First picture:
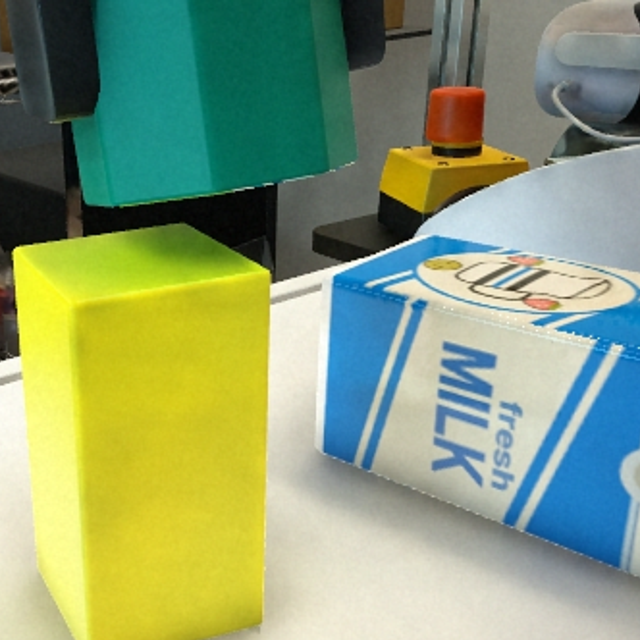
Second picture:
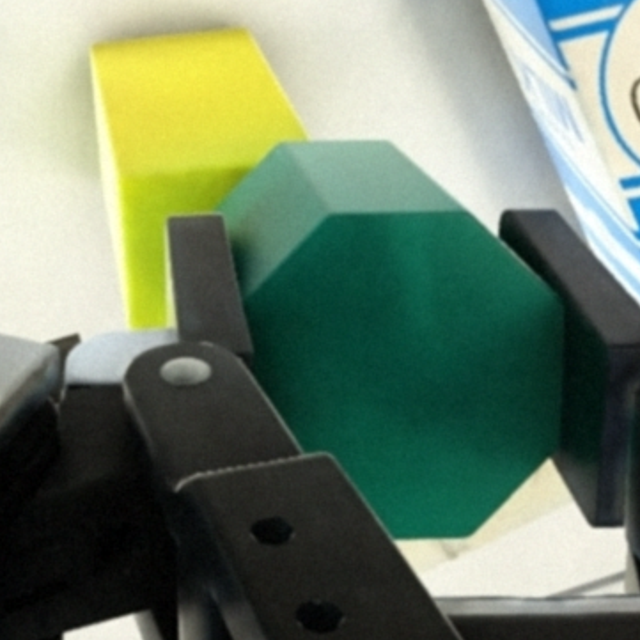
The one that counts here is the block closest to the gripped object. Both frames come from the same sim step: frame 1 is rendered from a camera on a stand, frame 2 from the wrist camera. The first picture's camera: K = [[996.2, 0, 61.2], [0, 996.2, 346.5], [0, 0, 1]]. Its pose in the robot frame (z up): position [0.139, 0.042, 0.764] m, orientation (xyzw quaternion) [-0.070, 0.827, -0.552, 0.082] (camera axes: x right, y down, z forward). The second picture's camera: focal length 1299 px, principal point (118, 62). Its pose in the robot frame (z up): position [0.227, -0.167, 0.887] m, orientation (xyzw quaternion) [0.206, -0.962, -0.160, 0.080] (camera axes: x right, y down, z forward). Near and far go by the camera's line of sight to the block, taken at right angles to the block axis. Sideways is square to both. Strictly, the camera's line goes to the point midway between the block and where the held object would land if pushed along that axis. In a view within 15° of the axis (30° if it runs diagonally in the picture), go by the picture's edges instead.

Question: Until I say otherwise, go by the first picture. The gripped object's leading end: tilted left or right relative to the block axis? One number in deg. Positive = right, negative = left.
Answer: 7.5
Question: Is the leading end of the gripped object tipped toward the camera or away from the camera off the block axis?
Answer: toward
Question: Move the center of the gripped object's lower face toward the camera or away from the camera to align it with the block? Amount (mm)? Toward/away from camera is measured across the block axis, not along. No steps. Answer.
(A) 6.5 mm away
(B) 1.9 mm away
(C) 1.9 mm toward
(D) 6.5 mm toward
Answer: D
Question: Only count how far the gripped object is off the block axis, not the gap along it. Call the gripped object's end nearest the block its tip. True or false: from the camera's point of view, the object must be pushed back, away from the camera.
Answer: False
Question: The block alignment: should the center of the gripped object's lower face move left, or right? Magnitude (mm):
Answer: left, 12.6 mm
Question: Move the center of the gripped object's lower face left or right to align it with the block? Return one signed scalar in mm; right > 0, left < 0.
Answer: -12.6
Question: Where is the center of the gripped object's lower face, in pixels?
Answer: (218, 184)
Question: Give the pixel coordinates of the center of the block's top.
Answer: (133, 257)
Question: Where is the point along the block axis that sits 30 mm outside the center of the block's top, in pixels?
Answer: (127, 44)
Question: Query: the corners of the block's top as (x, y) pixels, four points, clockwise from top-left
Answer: (9, 245), (186, 220), (275, 269), (67, 303)
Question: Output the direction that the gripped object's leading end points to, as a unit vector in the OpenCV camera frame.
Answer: [0.17, 0.97, 0.19]
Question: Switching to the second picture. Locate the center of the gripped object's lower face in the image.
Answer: (335, 272)
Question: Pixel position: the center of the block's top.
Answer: (226, 259)
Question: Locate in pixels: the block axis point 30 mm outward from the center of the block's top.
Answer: (265, 376)
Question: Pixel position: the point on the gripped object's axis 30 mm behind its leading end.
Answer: (383, 349)
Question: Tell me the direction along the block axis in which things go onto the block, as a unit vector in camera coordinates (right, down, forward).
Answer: [-0.09, -0.34, 0.94]
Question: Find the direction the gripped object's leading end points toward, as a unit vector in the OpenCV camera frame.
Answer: [-0.02, -0.14, 0.99]
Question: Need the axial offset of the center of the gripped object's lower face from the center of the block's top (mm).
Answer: 8.8 mm
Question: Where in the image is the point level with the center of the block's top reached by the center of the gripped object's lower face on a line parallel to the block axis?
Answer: (321, 242)
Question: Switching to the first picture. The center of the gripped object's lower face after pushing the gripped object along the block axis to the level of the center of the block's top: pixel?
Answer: (218, 242)
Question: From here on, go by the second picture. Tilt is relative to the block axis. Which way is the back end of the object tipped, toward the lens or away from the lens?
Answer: Toward the lens
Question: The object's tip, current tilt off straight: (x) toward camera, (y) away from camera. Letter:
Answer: y
